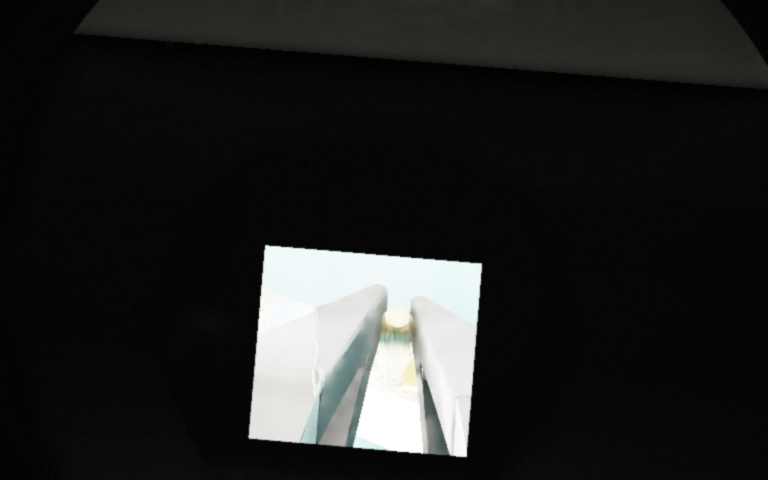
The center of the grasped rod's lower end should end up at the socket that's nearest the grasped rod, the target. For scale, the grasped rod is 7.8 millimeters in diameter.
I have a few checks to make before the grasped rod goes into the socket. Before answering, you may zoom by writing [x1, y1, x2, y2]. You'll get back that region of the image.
[360, 290, 480, 410]
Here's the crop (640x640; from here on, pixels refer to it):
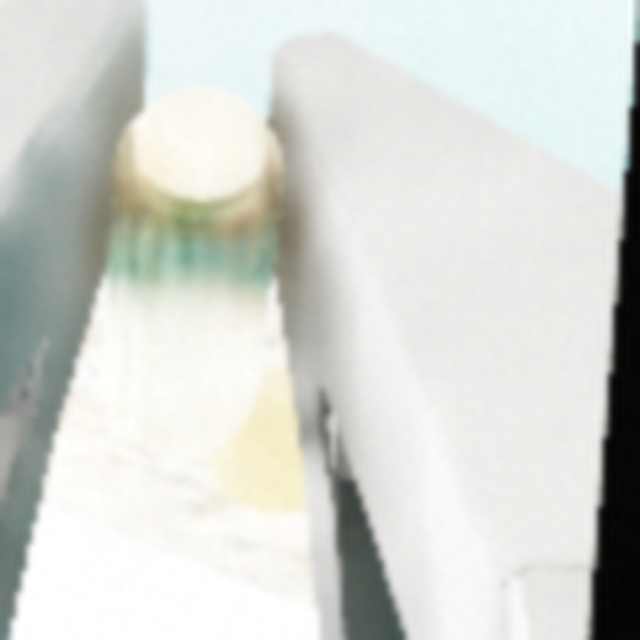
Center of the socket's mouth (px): (283, 439)
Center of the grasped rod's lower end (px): (177, 404)
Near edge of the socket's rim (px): (308, 509)
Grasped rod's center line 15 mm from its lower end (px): (191, 250)
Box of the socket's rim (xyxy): [203, 366, 363, 514]
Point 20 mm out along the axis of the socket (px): (221, 250)
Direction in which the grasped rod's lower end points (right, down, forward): [-0.04, 0.60, 0.80]
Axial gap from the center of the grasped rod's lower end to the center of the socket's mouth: 4 mm
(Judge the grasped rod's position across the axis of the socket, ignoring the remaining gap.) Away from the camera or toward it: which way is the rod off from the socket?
away
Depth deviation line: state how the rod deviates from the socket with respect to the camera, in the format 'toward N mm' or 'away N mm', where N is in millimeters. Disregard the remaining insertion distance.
away 2 mm
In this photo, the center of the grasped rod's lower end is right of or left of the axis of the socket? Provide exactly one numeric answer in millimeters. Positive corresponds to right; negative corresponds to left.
-4
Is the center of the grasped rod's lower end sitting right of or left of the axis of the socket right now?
Left
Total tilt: 12.1°
